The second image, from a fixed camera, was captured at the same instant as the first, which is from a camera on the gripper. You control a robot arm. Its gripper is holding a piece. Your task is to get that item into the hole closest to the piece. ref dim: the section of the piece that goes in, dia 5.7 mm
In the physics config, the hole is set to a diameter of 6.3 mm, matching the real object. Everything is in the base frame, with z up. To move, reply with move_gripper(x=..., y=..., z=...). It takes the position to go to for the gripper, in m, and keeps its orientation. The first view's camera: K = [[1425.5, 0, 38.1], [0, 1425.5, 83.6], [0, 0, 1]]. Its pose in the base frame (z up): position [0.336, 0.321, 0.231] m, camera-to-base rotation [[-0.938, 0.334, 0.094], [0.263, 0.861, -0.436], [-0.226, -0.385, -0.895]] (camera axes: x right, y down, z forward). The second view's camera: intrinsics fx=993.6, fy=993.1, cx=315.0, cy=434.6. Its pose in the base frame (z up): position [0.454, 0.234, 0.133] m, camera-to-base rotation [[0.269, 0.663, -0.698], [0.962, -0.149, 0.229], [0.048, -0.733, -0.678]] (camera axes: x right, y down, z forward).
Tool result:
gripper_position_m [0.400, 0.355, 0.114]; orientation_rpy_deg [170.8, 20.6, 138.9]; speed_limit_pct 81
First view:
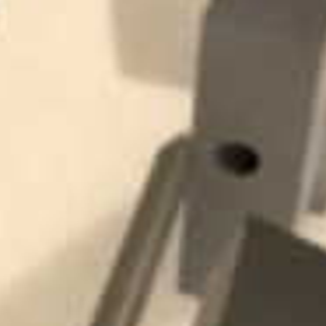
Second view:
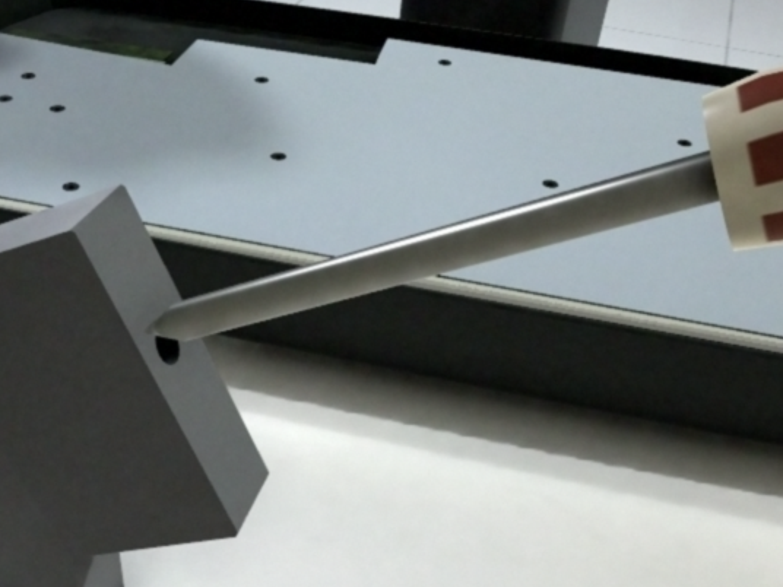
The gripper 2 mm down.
move_gripper(x=0.400, y=0.355, z=0.112)
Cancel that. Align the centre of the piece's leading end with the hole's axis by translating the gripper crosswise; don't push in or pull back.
move_gripper(x=0.396, y=0.361, z=0.108)
